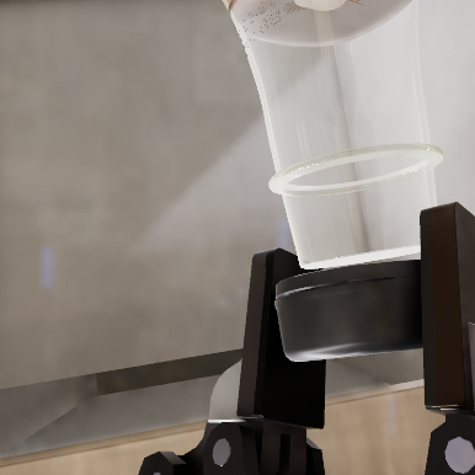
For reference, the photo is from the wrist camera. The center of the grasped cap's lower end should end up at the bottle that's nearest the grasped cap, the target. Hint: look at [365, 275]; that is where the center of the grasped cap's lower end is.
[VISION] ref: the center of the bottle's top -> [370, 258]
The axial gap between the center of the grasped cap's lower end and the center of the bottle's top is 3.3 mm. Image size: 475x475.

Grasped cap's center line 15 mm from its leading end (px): [375, 346]
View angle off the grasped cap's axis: 83°
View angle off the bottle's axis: 87°
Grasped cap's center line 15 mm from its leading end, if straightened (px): [377, 346]
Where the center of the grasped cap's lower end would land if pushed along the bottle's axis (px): [362, 260]

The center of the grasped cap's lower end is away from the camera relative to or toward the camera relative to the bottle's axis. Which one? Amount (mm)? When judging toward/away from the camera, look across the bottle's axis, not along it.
Can't tell exactly from this view: probably between 8.0 mm toward and 11.0 mm away. I'd look again from closer, or from another side.

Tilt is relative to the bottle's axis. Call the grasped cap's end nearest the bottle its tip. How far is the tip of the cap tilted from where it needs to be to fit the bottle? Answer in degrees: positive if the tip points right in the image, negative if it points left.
+2°

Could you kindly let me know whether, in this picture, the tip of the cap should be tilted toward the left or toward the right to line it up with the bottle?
The tip should be tilted toward the left.

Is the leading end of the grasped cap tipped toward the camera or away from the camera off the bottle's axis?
Away

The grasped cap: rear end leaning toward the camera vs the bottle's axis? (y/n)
Yes
